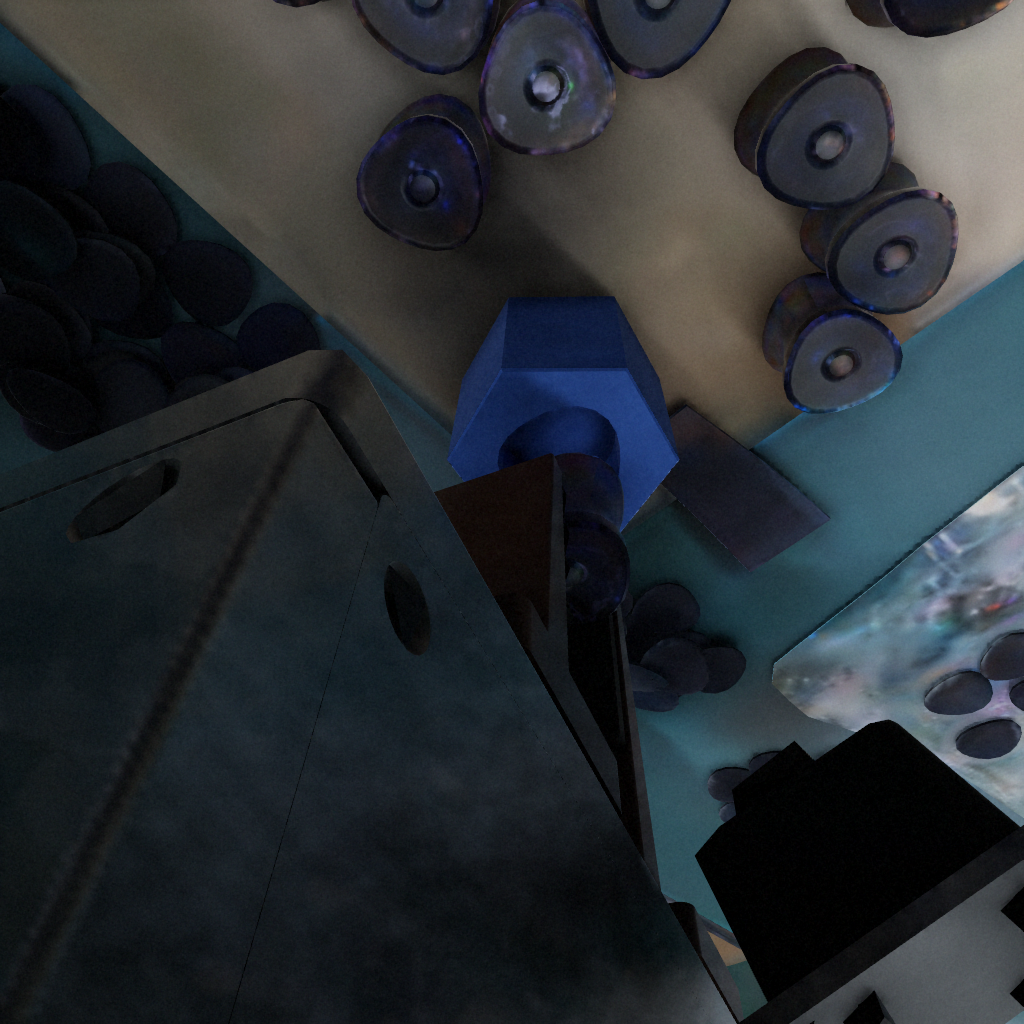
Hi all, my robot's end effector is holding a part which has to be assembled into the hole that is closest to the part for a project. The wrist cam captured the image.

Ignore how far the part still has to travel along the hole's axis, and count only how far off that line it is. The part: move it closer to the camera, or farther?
Closer
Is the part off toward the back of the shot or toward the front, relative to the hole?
Toward the back
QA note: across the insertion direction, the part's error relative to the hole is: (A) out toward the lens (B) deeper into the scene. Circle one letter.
B
